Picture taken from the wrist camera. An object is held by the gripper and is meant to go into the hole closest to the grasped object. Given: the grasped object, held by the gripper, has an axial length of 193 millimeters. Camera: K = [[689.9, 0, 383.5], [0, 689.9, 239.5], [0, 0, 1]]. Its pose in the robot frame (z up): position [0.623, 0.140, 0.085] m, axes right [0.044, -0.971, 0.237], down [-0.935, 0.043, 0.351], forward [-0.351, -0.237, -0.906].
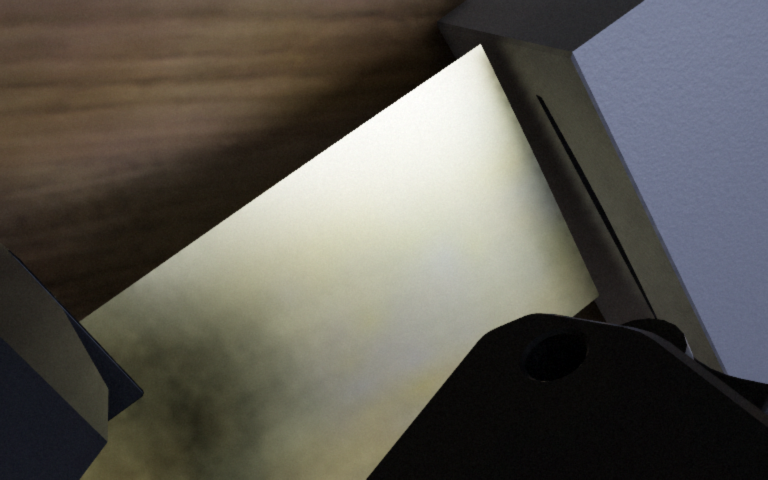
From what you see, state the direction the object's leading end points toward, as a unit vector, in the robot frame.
[0.53, -0.83, -0.15]
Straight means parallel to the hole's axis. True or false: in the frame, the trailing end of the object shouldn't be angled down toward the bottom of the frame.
True
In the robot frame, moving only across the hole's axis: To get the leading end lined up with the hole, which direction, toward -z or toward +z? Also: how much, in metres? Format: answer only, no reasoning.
+z, 0.0100 m
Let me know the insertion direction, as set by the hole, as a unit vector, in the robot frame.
[0.58, -0.81, 0.00]
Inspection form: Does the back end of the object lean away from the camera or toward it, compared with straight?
The back end leans 9° toward the camera.
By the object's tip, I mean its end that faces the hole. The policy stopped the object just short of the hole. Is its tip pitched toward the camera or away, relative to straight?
Its tip is pitched away from the camera.
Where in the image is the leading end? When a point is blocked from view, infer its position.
(546, 181)
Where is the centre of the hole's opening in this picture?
(612, 231)
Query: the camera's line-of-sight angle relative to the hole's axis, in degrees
75 degrees
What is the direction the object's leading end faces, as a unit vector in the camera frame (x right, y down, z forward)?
[0.80, -0.59, 0.15]
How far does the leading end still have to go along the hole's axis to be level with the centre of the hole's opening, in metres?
0.0058 m
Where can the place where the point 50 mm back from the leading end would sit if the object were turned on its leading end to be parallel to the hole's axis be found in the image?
(389, 293)
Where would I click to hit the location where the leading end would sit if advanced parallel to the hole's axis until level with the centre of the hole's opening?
(565, 168)
